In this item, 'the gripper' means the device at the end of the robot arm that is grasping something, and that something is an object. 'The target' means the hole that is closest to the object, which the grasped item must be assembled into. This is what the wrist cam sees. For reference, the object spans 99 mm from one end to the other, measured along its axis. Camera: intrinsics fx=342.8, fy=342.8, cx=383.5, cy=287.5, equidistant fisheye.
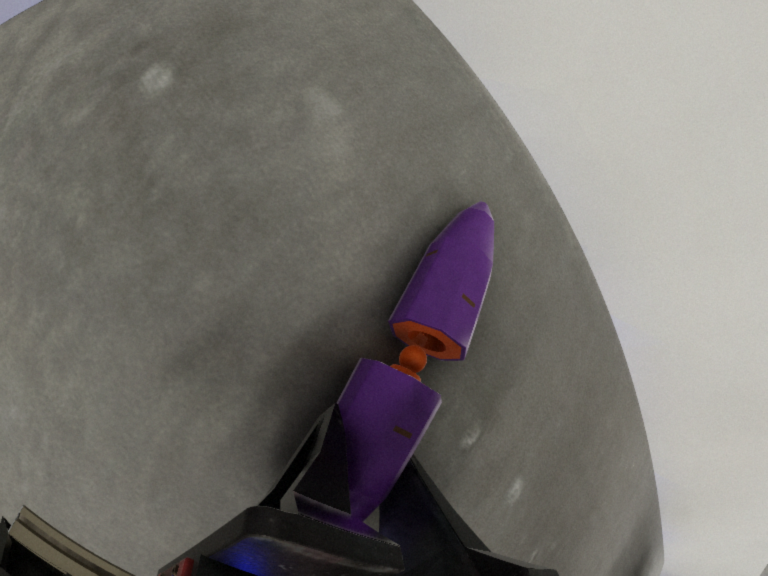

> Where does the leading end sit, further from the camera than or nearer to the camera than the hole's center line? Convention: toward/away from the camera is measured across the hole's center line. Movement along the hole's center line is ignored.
nearer

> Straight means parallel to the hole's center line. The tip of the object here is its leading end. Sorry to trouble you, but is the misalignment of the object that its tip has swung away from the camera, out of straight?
No

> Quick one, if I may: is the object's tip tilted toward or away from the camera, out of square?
Toward

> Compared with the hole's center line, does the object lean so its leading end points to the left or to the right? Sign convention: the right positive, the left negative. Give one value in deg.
+3

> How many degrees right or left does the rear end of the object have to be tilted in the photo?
3° right.
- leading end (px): (419, 347)
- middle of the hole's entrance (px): (426, 341)
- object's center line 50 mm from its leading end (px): (358, 459)
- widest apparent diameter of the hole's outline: 40 px
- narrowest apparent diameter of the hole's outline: 14 px
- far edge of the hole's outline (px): (424, 347)
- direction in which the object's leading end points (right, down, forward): [0.47, -0.81, 0.36]
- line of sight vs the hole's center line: 70 degrees
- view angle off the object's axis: 75 degrees
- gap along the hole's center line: 5.4 mm
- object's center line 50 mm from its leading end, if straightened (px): (363, 463)
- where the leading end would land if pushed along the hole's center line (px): (424, 335)
